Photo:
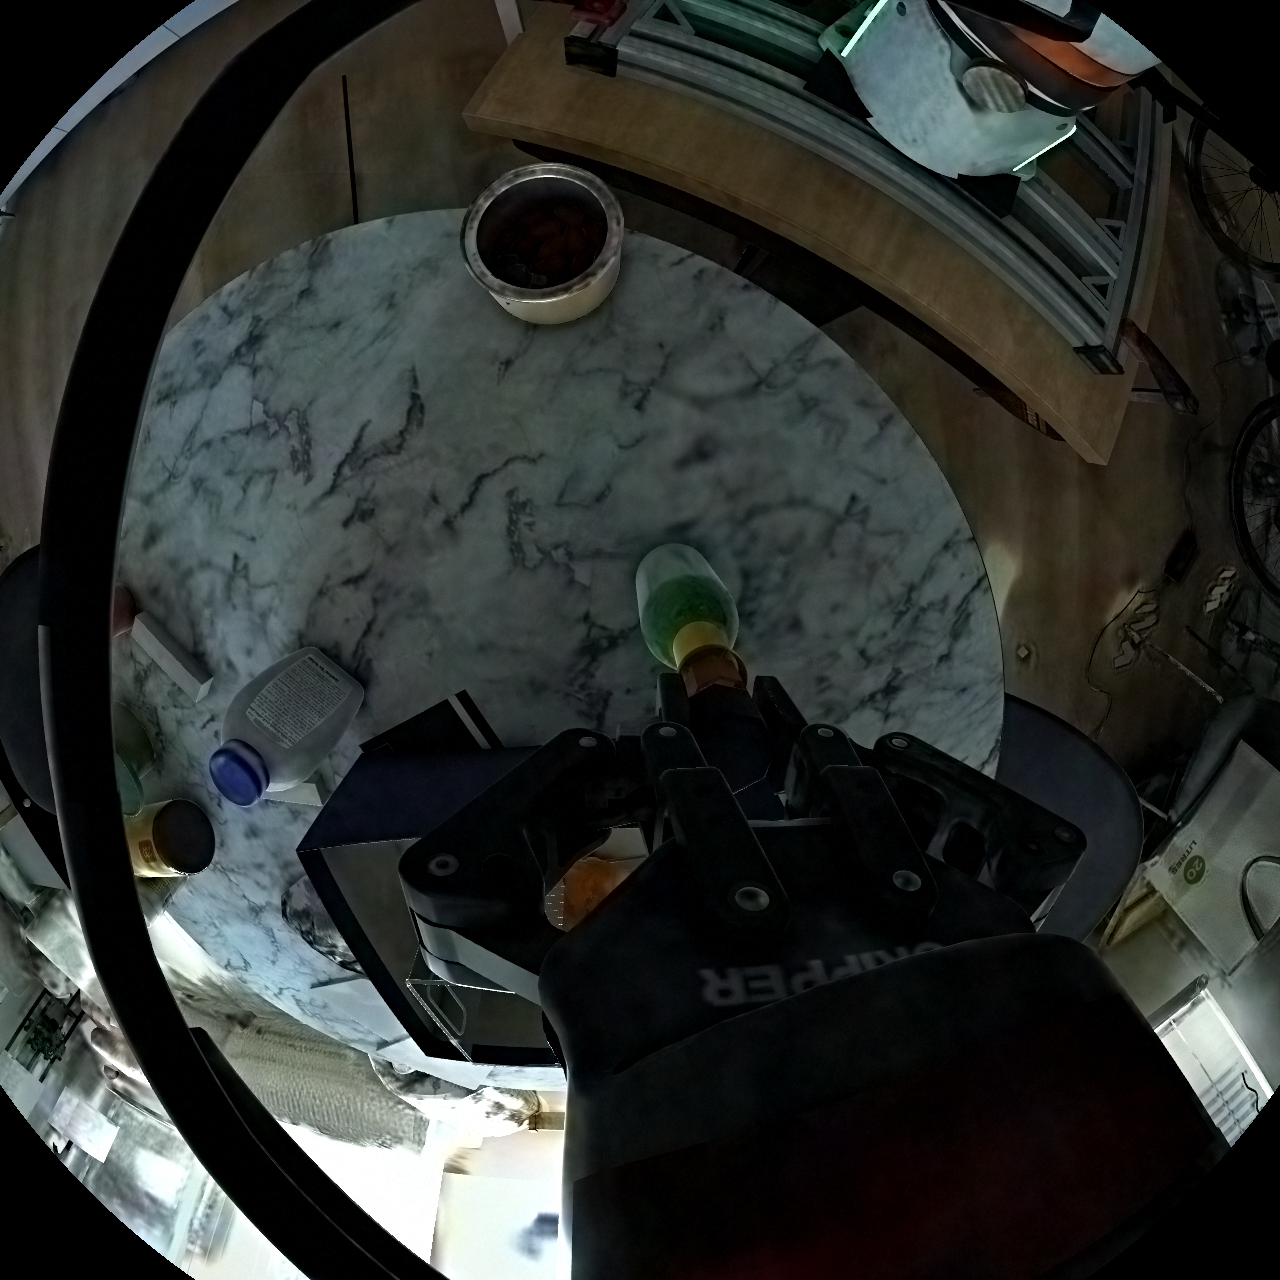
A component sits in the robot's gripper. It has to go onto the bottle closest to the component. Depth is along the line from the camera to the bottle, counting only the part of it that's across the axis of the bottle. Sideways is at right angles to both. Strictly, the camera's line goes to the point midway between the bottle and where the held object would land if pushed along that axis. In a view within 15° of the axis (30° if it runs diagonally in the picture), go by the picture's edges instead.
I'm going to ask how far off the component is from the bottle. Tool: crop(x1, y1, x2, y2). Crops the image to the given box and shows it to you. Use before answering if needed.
crop(640, 620, 840, 820)
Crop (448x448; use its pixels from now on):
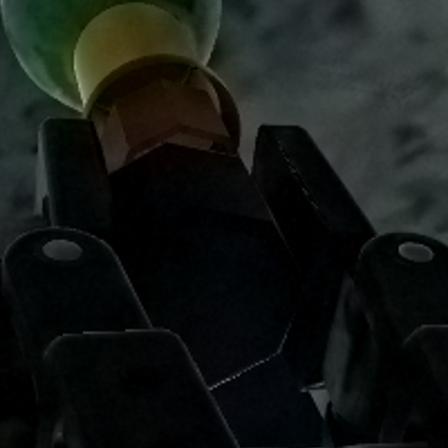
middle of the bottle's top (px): [182, 188]
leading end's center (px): [173, 225]
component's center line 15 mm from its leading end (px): [193, 281]
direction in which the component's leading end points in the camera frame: [-0.04, -0.34, 0.94]
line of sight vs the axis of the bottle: 29°
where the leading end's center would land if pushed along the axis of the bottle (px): [152, 163]
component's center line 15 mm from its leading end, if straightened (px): [193, 282]

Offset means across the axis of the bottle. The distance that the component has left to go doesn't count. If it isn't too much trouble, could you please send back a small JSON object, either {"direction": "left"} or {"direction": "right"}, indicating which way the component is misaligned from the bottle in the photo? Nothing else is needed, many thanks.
{"direction": "left"}

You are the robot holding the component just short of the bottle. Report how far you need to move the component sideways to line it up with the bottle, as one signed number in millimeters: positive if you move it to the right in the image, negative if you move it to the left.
+2.9 mm

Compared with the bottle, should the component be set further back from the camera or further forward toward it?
Further back

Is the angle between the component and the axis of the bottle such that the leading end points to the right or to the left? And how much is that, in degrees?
0°
